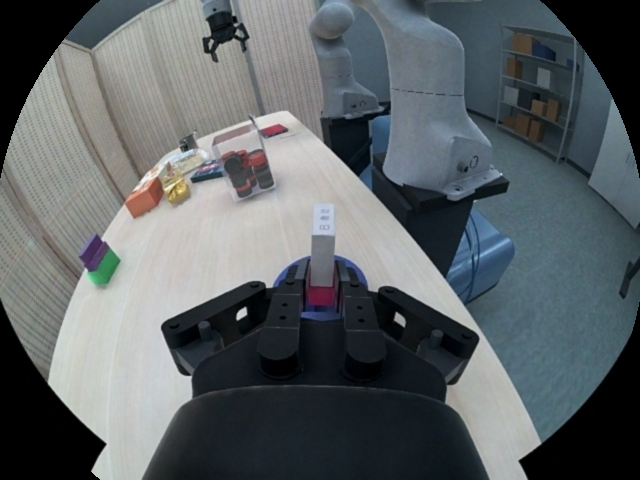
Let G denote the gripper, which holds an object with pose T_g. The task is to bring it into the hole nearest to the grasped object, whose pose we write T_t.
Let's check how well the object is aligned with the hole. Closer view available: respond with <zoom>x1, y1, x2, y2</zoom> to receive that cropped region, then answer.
<zoom>210, 190, 370, 350</zoom>
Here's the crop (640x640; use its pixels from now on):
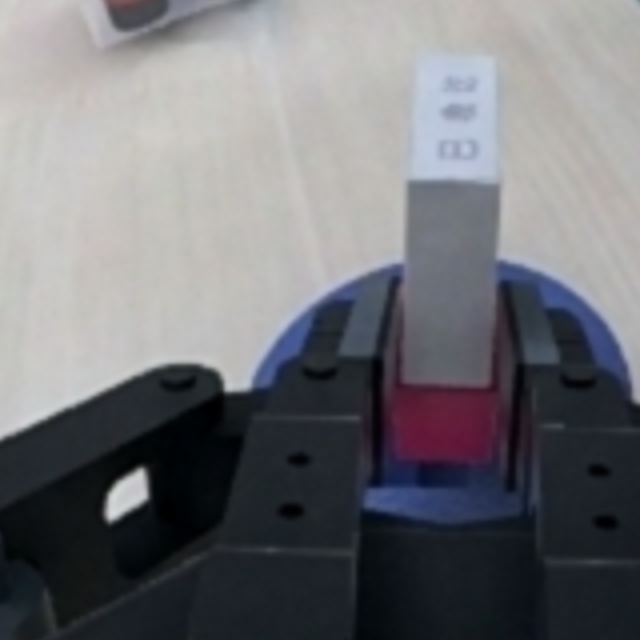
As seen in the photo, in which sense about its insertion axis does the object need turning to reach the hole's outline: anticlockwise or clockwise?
clockwise
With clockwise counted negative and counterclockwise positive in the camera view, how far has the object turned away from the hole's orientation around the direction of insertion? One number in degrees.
+3.8°
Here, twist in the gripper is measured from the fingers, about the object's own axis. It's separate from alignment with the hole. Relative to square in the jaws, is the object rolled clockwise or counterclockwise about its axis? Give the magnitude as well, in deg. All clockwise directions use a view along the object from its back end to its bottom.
0.0°
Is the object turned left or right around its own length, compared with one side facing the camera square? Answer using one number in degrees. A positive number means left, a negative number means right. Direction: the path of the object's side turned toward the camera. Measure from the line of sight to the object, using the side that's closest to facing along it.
-0.3
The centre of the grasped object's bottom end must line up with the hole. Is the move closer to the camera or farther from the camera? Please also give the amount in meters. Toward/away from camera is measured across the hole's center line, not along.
Farther, 0.0010 m
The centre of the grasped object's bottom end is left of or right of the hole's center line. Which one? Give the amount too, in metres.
Right, 0.0042 m
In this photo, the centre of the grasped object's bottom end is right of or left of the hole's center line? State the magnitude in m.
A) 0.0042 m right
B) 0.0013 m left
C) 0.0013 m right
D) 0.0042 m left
A
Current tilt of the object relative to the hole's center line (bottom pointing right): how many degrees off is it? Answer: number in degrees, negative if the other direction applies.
-10.6
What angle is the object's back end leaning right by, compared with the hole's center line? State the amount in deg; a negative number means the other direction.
10.6
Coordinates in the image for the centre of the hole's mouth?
(430, 403)
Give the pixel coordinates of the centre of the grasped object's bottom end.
(445, 381)
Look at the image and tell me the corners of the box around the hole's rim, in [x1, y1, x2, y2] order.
[374, 326, 481, 487]
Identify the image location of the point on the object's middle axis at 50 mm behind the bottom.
(453, 187)
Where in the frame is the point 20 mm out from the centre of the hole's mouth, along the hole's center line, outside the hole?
(413, 346)
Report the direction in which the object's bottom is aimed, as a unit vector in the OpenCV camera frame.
[-0.02, 0.76, 0.65]
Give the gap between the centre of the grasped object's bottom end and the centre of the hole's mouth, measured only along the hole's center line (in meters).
0.0076 m
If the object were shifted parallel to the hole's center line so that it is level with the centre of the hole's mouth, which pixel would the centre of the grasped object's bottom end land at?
(451, 401)
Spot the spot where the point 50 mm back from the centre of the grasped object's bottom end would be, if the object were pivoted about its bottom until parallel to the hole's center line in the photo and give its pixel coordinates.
(397, 203)
